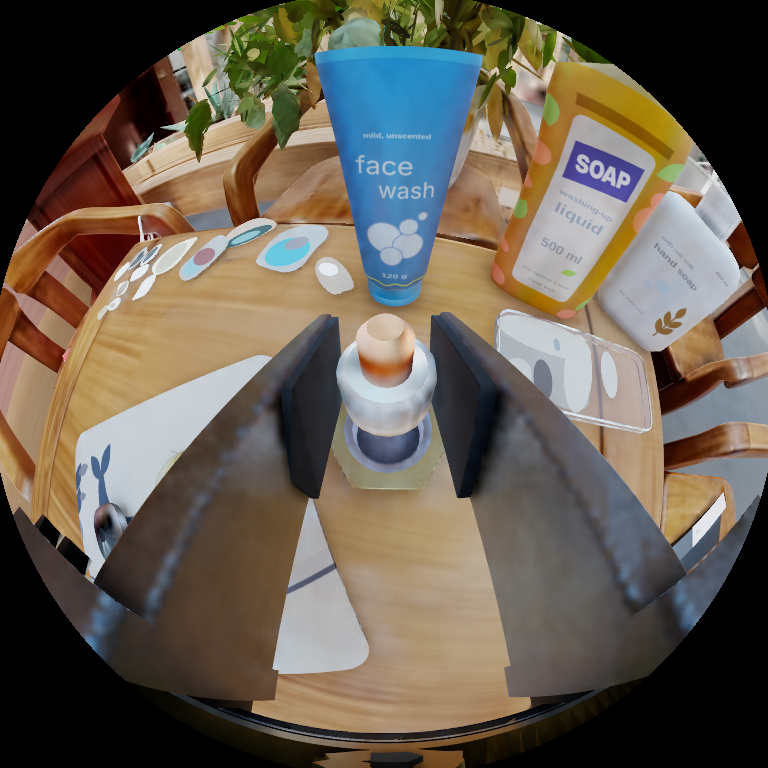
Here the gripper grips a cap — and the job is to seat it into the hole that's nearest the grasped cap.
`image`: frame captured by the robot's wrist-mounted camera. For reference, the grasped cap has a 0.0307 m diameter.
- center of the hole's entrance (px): (387, 428)
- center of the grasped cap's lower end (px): (387, 395)
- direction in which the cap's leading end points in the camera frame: [0.03, 0.51, 0.86]

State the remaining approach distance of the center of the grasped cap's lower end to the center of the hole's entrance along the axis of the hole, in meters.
Hard to tell from nearly end-on: probably 0.0270 to 0.0400 m. A side view would settle it.
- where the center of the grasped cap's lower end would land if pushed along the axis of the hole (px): (388, 417)

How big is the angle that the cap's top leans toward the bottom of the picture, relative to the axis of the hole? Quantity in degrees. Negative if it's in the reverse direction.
-9

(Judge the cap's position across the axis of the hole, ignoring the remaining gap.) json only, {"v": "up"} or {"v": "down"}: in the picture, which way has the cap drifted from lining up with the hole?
{"v": "up"}

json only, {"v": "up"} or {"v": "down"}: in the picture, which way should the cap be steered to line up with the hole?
{"v": "down"}

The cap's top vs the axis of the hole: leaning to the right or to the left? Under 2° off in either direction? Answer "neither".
neither
